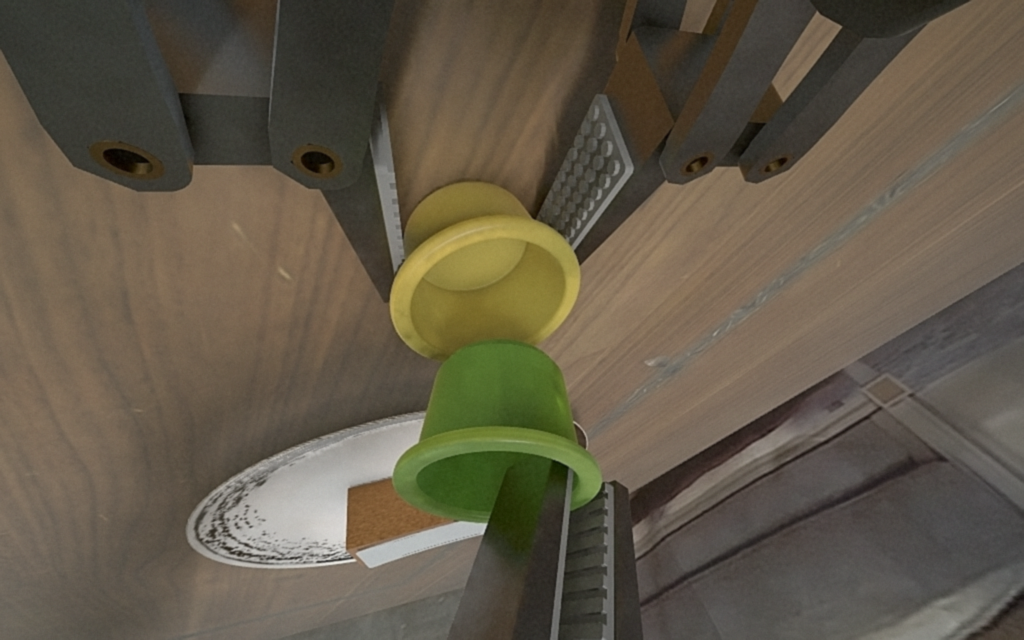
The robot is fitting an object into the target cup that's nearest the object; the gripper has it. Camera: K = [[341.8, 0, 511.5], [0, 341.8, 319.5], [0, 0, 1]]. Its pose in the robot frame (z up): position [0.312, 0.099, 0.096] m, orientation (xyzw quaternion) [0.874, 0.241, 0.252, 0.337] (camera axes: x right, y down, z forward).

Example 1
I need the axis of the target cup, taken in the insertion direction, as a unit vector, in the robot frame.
[0.00, 0.00, -1.00]
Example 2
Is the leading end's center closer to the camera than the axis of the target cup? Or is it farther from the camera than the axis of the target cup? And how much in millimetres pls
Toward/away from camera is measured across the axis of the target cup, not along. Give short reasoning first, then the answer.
Leading end at (500,378), target cup at (492,308)
Gap along the axis ≈ 8.8 mm
Pushed straight in, it lands at (493,356)
Its miss has a component of 45.4 px farther from the camera
Scale that way ≈ 2.04 px/mm
Offset = 45.4 / 2.04 = 22.3 mm
=> Farther, 22.3 mm
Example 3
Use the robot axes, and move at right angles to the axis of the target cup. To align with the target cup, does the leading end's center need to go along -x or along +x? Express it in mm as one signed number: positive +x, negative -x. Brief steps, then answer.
Move right ≈ 4.2 mm, along [0.68, 0.73, 0.00]
Move farther from the camera ≈ -22.3 mm, along [0.73, -0.68, 0.00]
x: 4.2 × 0.68 + -22.3 × 0.73 = -13.4 mm
=> -13.4
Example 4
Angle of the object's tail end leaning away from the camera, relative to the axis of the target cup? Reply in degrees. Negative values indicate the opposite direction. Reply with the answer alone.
-7
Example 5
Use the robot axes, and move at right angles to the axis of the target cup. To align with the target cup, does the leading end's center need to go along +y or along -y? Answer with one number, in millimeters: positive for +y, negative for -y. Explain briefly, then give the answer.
Move right ≈ 4.2 mm, along [0.68, 0.73, 0.00]
Move farther from the camera ≈ -22.3 mm, along [0.73, -0.68, 0.00]
y: 4.2 × 0.73 + -22.3 × -0.68 = 18.2 mm
=> +18.2
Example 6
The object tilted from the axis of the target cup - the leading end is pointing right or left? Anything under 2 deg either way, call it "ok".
Right
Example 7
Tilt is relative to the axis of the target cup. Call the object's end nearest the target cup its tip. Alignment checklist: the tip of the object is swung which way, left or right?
right
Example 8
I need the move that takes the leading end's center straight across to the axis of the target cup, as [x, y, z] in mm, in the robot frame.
[-13.5, 18.3, 0.0]
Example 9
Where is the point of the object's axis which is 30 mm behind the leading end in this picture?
(498,473)
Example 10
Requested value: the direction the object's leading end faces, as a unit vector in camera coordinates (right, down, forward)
[-0.01, -0.68, 0.73]
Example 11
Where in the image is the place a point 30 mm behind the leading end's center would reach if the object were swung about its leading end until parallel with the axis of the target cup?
(529,472)
